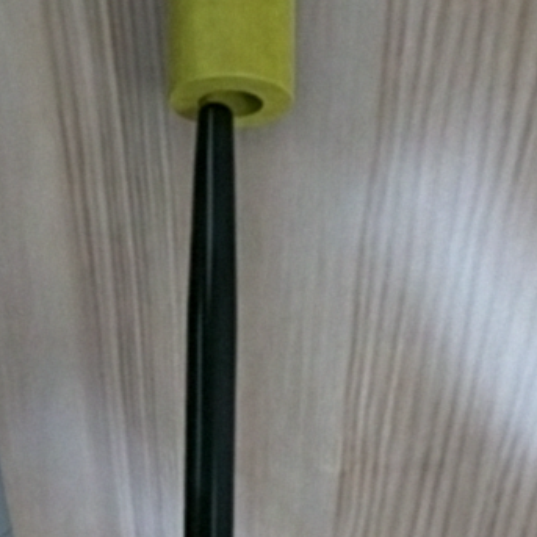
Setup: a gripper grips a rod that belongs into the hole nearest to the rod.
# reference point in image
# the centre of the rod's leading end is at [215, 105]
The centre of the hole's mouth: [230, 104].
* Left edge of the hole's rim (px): [197, 103]
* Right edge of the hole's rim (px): [263, 105]
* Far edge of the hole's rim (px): [230, 117]
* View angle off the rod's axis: 65°
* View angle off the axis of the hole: 68°
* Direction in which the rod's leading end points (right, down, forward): [0.02, -1.00, -0.03]
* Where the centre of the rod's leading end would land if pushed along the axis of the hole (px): [215, 104]
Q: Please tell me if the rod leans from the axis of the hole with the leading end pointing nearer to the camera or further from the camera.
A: Further
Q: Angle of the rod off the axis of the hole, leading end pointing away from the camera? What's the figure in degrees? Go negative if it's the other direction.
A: 3
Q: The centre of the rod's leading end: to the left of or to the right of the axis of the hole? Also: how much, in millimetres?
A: Left, 3.2 mm
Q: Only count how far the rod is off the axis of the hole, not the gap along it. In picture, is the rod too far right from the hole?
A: No
